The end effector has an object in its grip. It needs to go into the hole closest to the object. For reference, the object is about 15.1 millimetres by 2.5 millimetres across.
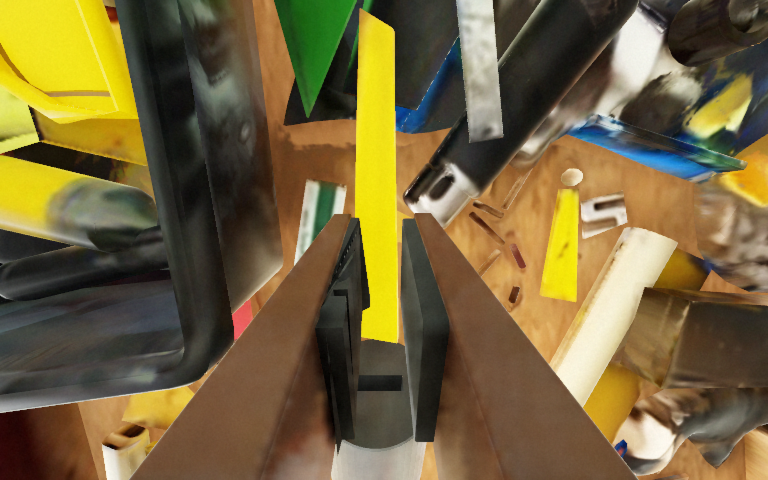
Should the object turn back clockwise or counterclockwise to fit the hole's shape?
counterclockwise

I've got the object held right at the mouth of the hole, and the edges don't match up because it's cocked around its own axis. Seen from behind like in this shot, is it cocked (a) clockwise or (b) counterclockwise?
a

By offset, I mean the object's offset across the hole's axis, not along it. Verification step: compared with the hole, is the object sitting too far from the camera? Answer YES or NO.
YES

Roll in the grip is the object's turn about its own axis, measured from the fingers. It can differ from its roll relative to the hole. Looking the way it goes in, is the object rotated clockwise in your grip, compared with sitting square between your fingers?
Yes
